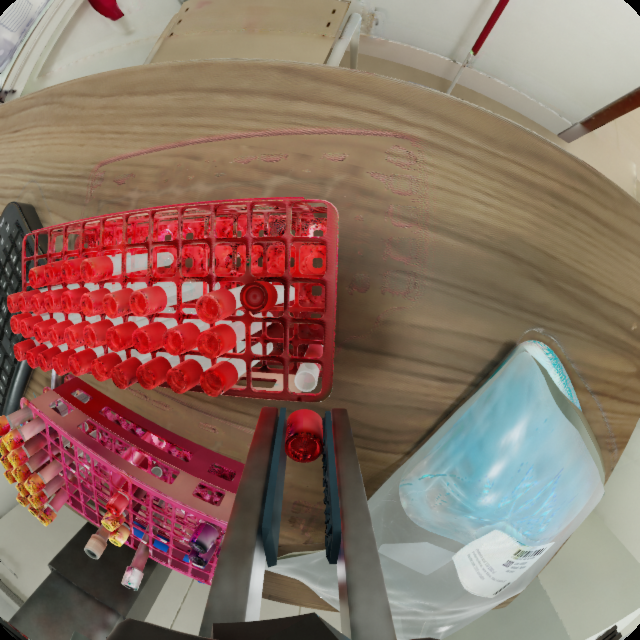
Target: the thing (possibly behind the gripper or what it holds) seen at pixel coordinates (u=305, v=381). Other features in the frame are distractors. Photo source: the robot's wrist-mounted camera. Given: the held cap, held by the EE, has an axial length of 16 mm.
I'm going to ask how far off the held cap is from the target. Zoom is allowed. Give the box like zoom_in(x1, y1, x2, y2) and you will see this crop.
zoom_in(230, 350, 380, 500)
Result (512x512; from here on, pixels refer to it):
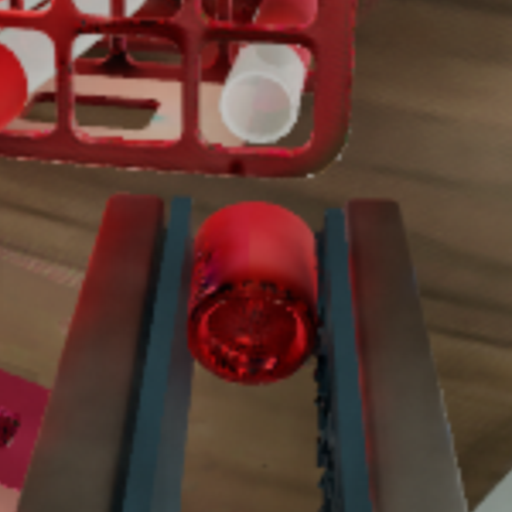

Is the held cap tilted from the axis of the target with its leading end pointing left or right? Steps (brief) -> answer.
Leading end at (255, 253)
10 mm back along its center line: (253, 303)
If it were straight, that would be at (245, 295)
The difference has a component of 9.5 px right
At about 9.31 px/mm, that's 9.5 / 9.31 = 1.0 mm
Its tail end leans asin(1.0 / 10) = 6° that way, so its leading end points left
Answer: left

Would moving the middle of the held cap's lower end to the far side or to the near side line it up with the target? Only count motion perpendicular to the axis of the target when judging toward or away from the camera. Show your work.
Leading end at (255, 253), target at (258, 107)
Gap along the axis ≈ 30.9 mm
Pushed straight on, it lands at (277, 152)
Its miss has a component of 38.6 px to the far side
Scale that way ≈ 6.44 px/mm
Offset = 38.6 / 6.44 = 6.0 mm
Answer: near side

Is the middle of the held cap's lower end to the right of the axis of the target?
yes

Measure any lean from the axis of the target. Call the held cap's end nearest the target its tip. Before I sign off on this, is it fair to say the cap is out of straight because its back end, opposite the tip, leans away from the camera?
Yes

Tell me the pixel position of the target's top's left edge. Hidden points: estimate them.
(219, 97)

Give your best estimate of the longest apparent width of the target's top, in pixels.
80

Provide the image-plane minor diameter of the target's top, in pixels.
73

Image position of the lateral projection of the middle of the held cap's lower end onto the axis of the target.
(230, 199)

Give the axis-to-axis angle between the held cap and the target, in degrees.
7
